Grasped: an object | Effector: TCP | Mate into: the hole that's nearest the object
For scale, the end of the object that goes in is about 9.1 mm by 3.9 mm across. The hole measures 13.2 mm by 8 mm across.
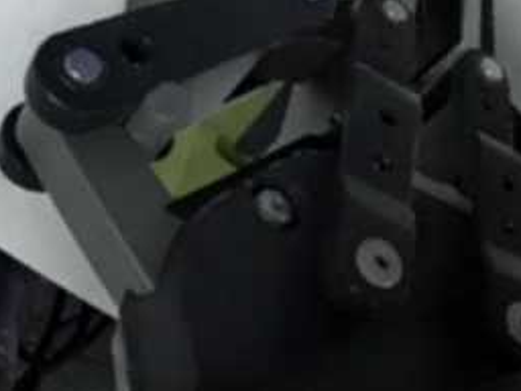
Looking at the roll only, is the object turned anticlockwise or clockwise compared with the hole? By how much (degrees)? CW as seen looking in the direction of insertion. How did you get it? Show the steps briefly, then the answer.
Across its leading end, its midline runs from [232, 145] to [256, 158]
Matched to the hole, that would run from [232, 146] to [256, 158]
So it's rolled about 1° clockwise
=> 1° clockwise
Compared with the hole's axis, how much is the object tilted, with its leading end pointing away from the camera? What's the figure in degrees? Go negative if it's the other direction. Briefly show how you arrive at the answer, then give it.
Leading end at [244, 152]
10 mm back along its center line: [261, 134]
If it were straight, that would be at [266, 140]
The difference has a component of 0.9 px nearer to the camera
At about 2.25 px/mm, that's 0.9 / 2.25 = 0.4 mm
Its back end leans asin(0.4 / 10) = 2° that way, so its leading end points further from the camera
=> +2
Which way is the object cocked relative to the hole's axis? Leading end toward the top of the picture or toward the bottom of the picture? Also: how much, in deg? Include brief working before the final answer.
Leading end at [244, 152]
10 mm back along its center line: [261, 134]
If it were straight, that would be at [266, 140]
The difference has a component of 8.0 px toward the top of the picture
At about 3.45 px/mm, that's 8.0 / 3.45 = 2.3 mm
Its back end leans asin(2.3 / 10) = 13° that way, so its leading end points toward the bottom of the picture
=> 13° down
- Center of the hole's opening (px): [232, 154]
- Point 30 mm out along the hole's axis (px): [300, 115]
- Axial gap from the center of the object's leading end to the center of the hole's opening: 4.0 mm
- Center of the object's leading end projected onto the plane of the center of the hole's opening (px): [236, 157]
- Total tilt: 14°
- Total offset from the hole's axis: 1.5 mm
